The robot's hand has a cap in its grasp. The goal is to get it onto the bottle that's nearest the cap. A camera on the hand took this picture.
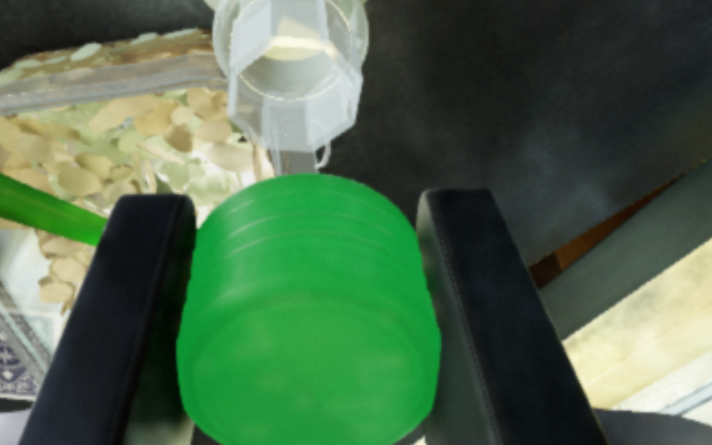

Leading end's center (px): (304,264)
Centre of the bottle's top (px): (293,98)
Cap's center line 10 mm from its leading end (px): (307,326)
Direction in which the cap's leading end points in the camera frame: [-0.01, -0.57, 0.82]
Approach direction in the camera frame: [-0.03, -0.68, 0.73]
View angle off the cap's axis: 38°
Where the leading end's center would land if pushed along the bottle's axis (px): (296,107)
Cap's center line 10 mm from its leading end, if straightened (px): (308,336)
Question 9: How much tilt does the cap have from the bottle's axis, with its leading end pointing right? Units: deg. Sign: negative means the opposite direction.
0
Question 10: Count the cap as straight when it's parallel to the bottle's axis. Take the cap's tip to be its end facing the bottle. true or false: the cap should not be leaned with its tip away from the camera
true
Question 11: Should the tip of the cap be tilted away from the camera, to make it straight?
No
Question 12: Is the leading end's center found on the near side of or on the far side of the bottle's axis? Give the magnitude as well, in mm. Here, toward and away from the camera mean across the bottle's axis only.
1.7 mm to the far side
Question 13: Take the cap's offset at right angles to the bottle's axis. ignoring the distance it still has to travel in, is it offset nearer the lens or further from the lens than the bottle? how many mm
further from the lens, 1.7 mm
